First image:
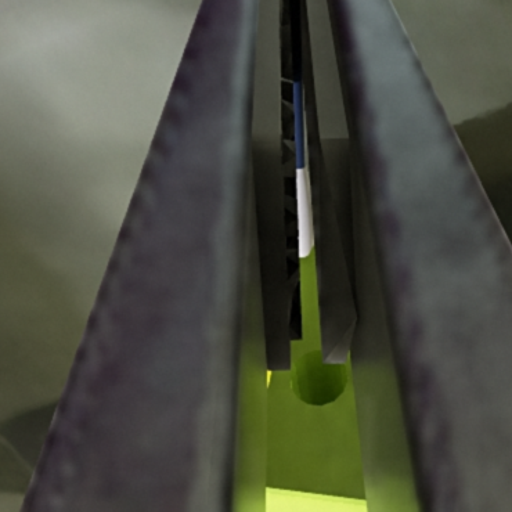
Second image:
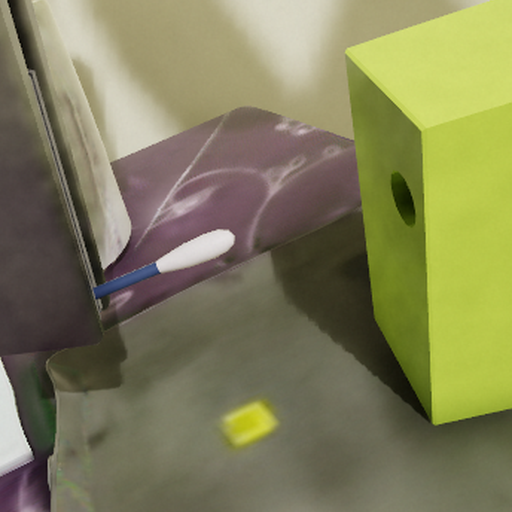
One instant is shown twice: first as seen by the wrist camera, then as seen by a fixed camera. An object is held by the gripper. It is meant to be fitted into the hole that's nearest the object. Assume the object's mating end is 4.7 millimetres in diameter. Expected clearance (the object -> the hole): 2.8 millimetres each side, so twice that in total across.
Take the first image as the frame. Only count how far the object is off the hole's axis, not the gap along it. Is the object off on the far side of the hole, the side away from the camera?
No
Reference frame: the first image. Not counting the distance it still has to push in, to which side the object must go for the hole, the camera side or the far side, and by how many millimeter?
To the far side, 2.2 mm.
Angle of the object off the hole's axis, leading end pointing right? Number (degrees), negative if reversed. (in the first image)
-6
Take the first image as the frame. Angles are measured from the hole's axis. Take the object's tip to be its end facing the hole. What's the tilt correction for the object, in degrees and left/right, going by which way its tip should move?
6° right
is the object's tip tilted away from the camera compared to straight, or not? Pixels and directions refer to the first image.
no
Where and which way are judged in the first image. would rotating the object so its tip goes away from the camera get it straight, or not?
yes
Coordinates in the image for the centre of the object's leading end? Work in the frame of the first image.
(301, 255)
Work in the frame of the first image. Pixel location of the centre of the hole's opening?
(318, 376)
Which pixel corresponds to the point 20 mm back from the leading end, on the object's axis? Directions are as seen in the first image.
(297, 134)
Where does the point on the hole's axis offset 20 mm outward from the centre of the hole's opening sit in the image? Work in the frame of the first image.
(306, 288)
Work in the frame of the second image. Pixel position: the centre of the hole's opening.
(402, 198)
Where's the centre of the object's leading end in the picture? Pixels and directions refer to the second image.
(234, 235)
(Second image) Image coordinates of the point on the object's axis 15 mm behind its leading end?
(158, 267)
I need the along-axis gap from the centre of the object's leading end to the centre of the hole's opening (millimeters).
28.7
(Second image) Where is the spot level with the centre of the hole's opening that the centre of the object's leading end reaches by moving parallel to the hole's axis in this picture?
(400, 187)
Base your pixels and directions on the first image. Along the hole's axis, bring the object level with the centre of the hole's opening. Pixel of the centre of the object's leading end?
(319, 388)
